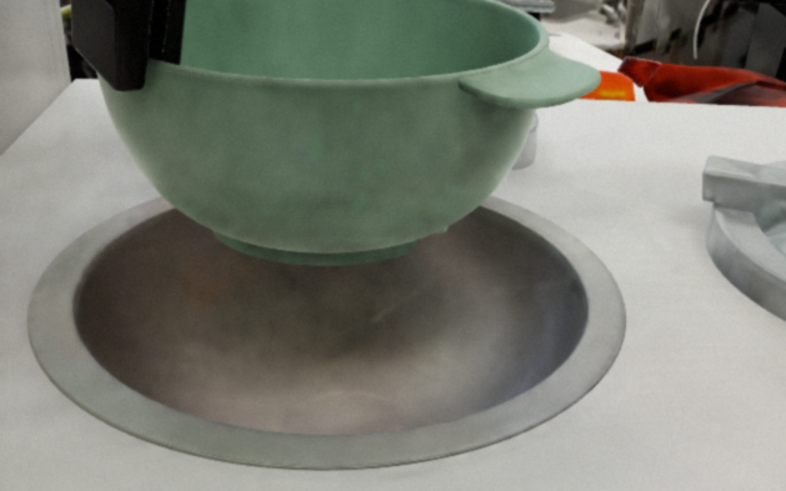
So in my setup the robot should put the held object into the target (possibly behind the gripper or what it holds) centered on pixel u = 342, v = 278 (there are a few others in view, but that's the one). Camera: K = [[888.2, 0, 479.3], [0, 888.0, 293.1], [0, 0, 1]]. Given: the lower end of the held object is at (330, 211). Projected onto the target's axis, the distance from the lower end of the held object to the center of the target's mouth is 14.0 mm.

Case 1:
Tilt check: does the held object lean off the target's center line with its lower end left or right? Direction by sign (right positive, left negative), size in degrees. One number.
1

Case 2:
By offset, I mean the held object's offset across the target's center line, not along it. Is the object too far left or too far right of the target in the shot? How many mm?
Left, 3.5 mm

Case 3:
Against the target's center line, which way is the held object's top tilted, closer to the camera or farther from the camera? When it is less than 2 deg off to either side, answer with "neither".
neither

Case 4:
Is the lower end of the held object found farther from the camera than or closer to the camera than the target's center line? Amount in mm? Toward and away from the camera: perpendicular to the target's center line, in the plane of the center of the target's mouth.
16.2 mm farther

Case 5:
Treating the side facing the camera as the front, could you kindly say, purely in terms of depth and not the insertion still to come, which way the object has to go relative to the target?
Toward the front

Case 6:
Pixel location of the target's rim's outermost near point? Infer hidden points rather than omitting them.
(344, 435)

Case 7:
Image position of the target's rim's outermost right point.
(582, 279)

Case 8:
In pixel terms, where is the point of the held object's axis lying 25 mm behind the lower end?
(328, 130)

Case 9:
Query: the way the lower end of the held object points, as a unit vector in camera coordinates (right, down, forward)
[-0.05, 0.87, 0.48]

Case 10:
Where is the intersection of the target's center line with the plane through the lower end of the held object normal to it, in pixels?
(342, 235)

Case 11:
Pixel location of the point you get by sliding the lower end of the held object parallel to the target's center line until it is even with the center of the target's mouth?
(330, 252)

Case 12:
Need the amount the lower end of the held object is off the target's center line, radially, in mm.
16.5
